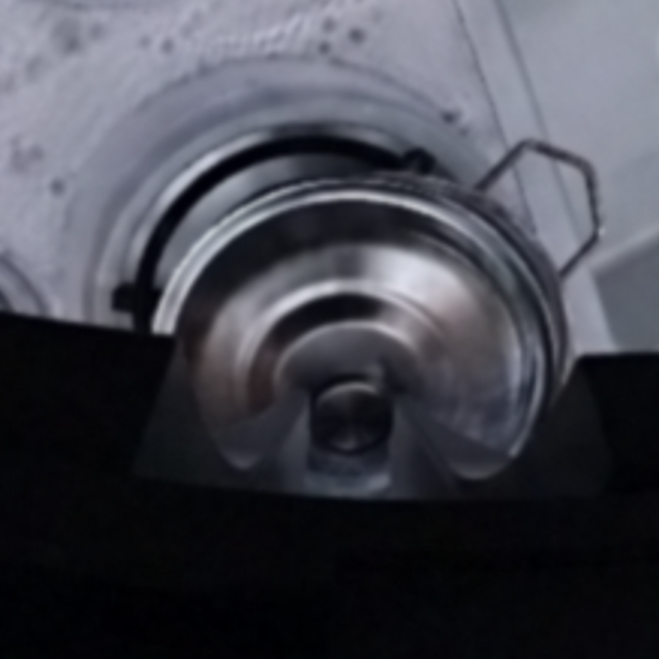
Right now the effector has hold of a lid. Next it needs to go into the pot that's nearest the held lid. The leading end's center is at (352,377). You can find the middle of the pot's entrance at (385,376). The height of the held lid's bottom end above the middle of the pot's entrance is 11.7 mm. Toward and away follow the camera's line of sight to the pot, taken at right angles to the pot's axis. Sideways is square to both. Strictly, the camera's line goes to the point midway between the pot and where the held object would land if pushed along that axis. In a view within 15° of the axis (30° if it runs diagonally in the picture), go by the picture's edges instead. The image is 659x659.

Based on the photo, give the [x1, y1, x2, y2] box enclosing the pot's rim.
[184, 182, 565, 539]
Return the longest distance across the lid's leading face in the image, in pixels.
404 px
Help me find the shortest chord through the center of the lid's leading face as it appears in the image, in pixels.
364 px
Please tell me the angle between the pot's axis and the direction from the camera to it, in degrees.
26 degrees
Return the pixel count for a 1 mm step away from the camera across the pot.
3.7
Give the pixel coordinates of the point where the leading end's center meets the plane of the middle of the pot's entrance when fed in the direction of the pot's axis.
(342,359)
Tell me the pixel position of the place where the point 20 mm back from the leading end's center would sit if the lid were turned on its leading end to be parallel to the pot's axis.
(371,413)
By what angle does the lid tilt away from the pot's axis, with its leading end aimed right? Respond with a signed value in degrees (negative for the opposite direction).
+10
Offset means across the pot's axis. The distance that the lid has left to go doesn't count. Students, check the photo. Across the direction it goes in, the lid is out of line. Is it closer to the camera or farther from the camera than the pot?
Closer
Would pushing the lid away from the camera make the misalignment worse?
No
